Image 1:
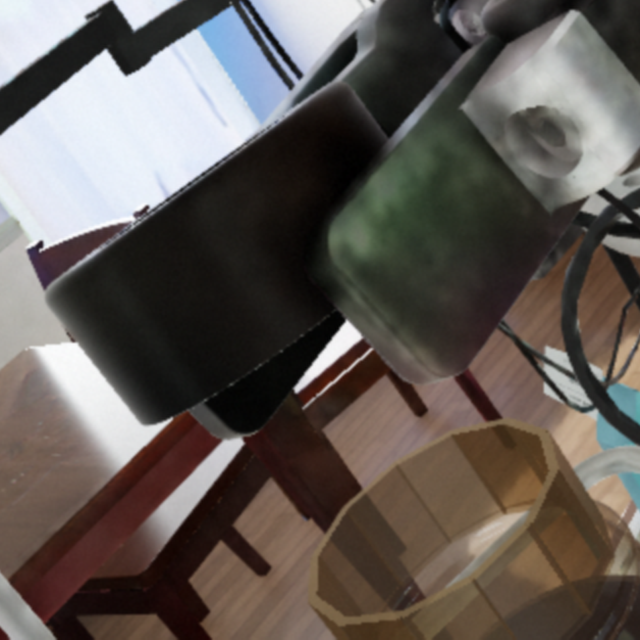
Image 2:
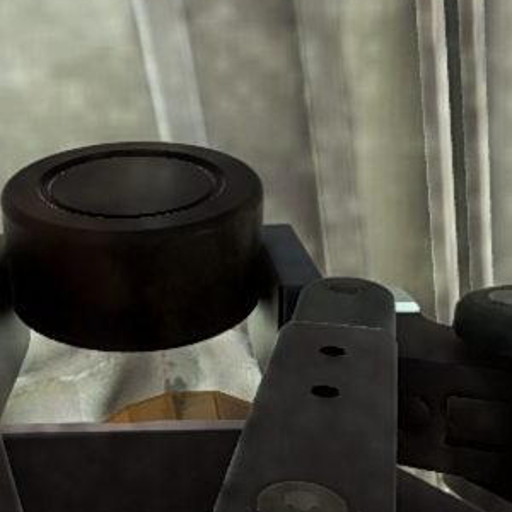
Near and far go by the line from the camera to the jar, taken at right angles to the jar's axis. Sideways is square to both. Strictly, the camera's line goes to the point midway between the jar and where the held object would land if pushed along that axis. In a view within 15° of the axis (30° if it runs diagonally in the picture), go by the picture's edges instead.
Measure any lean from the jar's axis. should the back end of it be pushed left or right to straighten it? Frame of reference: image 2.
left
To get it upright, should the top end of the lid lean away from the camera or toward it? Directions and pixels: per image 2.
away
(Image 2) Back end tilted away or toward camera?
toward
